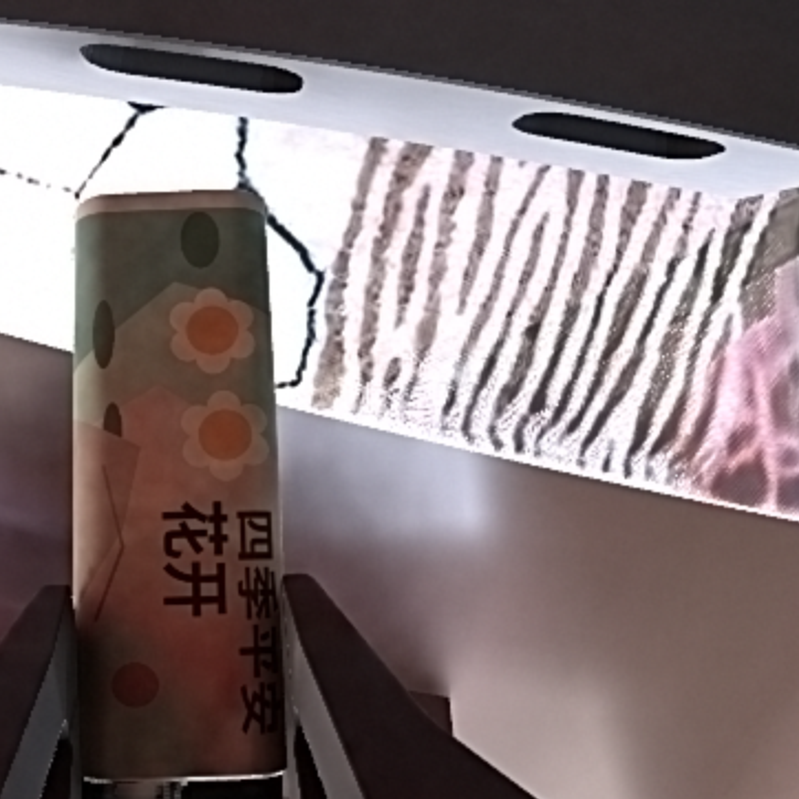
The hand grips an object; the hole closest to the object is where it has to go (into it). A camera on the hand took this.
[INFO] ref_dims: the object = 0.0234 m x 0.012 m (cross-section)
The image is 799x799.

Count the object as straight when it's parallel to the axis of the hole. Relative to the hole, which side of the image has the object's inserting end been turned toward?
Left

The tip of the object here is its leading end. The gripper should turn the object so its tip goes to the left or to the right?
So the tip goes to the right.

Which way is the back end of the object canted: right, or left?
It's canted right.

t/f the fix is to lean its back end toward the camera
false

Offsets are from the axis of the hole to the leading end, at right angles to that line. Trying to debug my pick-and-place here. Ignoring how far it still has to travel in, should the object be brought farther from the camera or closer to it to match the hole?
Farther

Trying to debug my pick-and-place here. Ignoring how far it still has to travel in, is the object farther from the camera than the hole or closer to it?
Closer

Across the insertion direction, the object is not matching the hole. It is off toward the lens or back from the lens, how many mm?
Toward the lens, 3 mm.
